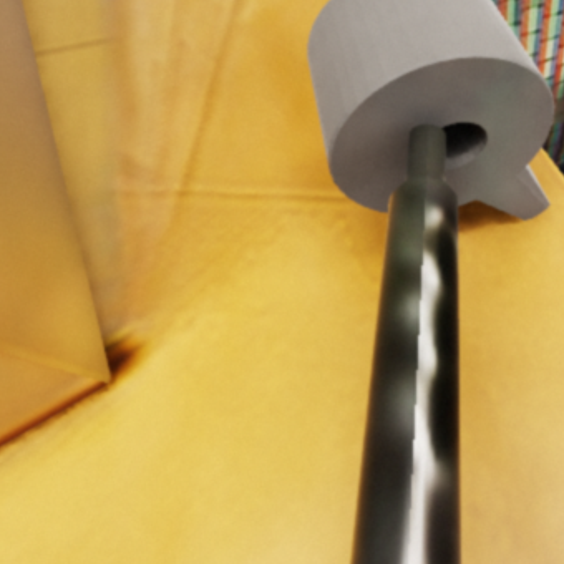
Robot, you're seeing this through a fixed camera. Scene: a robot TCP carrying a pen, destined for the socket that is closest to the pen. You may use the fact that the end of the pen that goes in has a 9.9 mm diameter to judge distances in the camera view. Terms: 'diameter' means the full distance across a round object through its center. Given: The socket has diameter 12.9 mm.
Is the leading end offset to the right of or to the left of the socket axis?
Left
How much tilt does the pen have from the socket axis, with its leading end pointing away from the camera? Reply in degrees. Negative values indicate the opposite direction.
2
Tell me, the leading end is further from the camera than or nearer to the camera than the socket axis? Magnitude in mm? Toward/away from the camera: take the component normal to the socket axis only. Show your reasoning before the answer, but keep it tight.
Leading end at (427, 135), socket at (454, 146)
Gap along the axis ≈ 1.6 mm
Pushed straight in, it lands at (425, 129)
Its miss has a component of 27.2 px nearer to the camera
Scale that way ≈ 3.56 px/mm
Offset = 27.2 / 3.56 = 7.6 mm
So: 7.6 mm nearer
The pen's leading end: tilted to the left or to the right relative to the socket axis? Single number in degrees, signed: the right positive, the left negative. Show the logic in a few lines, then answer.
Leading end at (427, 135)
30 mm back along its center line: (418, 316)
If it were straight, that would be at (490, 296)
The difference has a component of 74.0 px to the left
At about 8.22 px/mm, that's 74.0 / 8.22 = 9.0 mm
Its tail end leans asin(9.0 / 30) = 17° that way, so its leading end points to the right
So: 17
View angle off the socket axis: 52°
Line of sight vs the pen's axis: 50°
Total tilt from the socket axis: 18°
